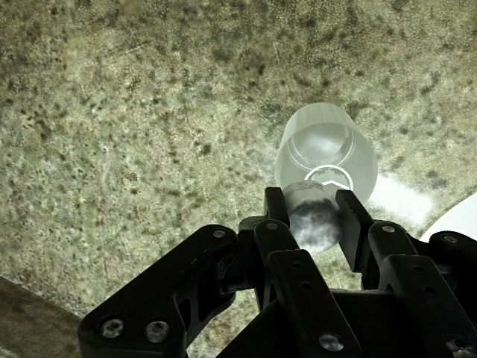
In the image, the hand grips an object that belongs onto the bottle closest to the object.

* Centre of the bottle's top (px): (330, 202)
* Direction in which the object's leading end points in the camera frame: [0.01, -0.35, 0.94]
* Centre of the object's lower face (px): (304, 207)
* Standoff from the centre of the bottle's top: 10.1 mm
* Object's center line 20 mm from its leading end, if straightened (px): (304, 224)
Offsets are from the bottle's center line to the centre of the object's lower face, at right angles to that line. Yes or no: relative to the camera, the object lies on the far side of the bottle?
No
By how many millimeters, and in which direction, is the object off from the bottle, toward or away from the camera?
1.9 mm toward the camera
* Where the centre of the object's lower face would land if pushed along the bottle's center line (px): (305, 199)
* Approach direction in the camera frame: [0.18, -0.30, 0.94]
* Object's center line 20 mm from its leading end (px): (312, 226)
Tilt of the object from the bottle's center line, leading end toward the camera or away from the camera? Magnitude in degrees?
Toward, 4°
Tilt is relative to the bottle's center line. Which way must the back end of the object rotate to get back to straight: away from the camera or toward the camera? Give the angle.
Toward the camera, 4°
